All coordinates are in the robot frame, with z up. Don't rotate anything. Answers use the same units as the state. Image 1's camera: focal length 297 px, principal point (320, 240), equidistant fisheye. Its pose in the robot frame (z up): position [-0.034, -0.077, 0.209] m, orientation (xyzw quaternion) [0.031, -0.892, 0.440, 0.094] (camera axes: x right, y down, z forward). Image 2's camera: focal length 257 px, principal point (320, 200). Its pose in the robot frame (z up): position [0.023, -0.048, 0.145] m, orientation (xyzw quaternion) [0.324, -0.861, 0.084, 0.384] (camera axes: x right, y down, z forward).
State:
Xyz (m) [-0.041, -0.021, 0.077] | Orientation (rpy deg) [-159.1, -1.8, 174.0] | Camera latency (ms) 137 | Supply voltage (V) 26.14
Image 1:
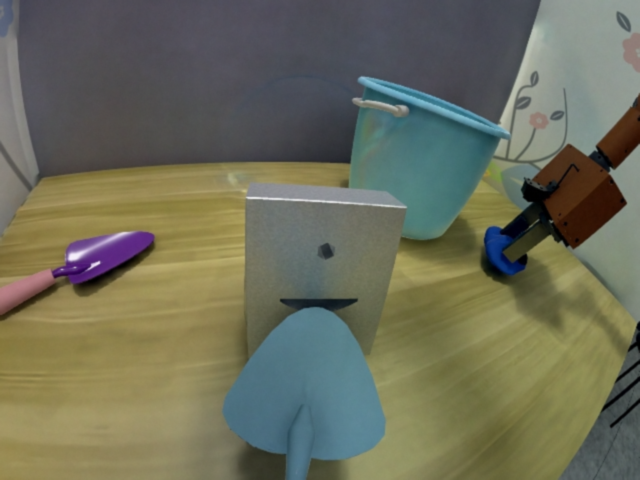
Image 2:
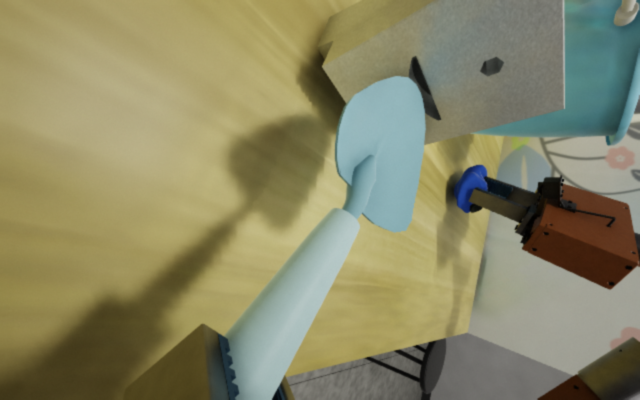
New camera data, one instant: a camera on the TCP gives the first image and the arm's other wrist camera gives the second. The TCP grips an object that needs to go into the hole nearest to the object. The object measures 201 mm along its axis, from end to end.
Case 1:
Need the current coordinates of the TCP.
[-0.041, -0.021, 0.077]
